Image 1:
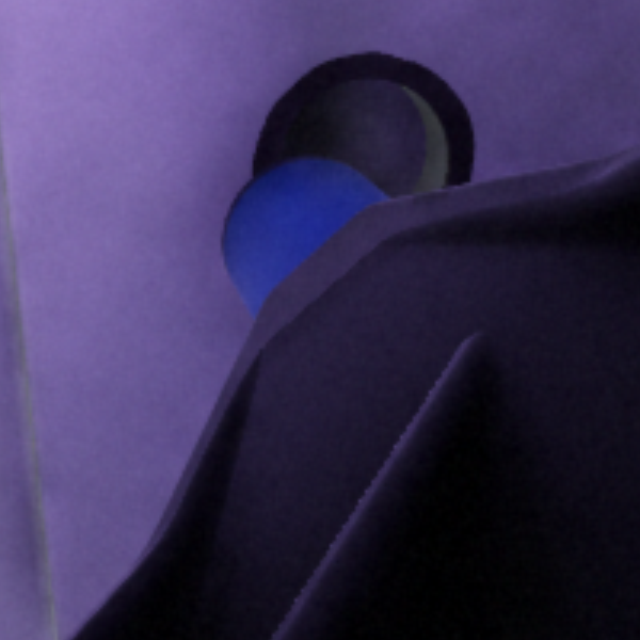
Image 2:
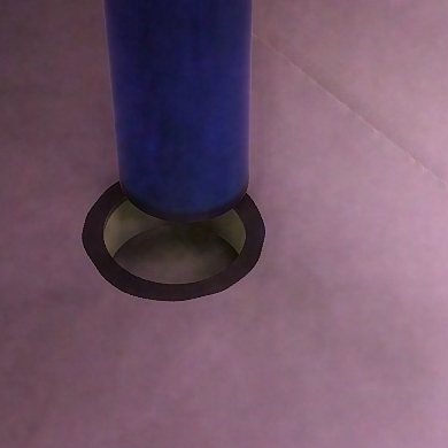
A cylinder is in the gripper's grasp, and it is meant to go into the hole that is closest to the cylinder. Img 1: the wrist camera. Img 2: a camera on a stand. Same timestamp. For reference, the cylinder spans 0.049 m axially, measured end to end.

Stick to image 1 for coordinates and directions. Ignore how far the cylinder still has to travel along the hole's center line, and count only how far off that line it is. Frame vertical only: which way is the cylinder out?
Toward the bottom
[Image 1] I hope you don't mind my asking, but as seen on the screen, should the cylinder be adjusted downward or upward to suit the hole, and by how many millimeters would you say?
Upward, 6.4 mm
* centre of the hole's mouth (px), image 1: (366, 166)
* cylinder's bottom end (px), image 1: (305, 237)
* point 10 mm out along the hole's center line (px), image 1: (394, 189)
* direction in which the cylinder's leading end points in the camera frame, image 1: [-0.32, -0.16, 0.93]
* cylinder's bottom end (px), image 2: (184, 179)
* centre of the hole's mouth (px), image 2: (175, 231)
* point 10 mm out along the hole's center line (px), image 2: (172, 172)
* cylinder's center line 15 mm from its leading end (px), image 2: (181, 87)
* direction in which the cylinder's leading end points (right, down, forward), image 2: [-0.14, 0.60, 0.79]
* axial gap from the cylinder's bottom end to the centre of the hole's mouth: 0.2 mm
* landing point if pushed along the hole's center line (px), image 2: (184, 180)
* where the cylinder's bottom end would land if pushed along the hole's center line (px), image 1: (304, 236)
